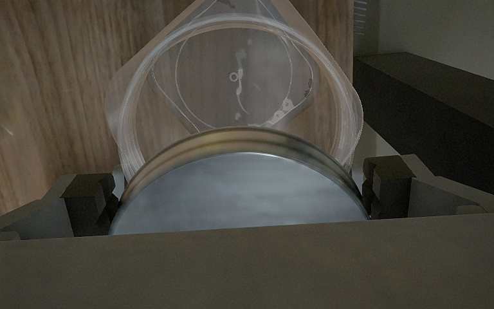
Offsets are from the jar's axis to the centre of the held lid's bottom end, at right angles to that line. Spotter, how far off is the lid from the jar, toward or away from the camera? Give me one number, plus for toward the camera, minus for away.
-31.8 mm

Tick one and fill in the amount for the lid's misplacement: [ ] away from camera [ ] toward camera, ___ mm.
Away from camera, 31.8 mm

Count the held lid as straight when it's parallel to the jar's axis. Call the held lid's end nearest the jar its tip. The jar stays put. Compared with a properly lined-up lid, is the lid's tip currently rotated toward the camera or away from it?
The tip is rotated 5.2° toward the camera.
